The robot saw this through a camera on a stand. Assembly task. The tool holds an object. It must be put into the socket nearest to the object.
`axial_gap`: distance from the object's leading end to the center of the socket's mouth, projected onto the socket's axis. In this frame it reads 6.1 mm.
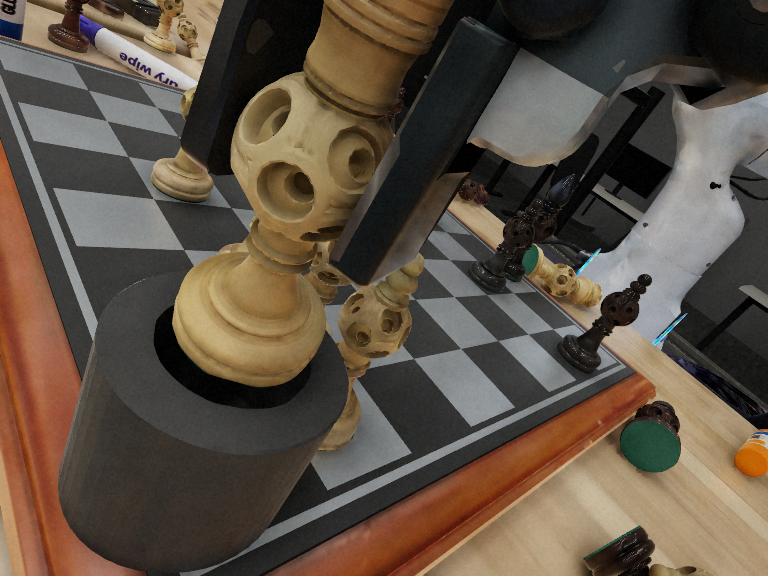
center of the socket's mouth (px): (238, 346)
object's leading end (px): (248, 327)
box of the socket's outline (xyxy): [153, 295, 310, 408]
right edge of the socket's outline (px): (311, 375)
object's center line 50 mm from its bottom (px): (331, 133)
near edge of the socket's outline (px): (212, 402)
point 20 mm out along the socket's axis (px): (269, 277)
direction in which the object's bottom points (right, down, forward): [-0.43, 0.65, 0.63]
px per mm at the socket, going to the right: 4.6
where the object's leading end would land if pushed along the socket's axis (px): (239, 347)
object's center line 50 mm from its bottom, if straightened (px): (345, 116)

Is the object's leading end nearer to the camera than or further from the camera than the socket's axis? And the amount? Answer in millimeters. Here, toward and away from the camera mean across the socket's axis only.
0 mm

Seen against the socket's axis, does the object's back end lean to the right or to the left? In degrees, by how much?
left, 1 deg

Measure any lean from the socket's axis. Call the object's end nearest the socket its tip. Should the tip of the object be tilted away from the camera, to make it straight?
No

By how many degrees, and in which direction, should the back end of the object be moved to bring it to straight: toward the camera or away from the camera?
13°, away from the camera
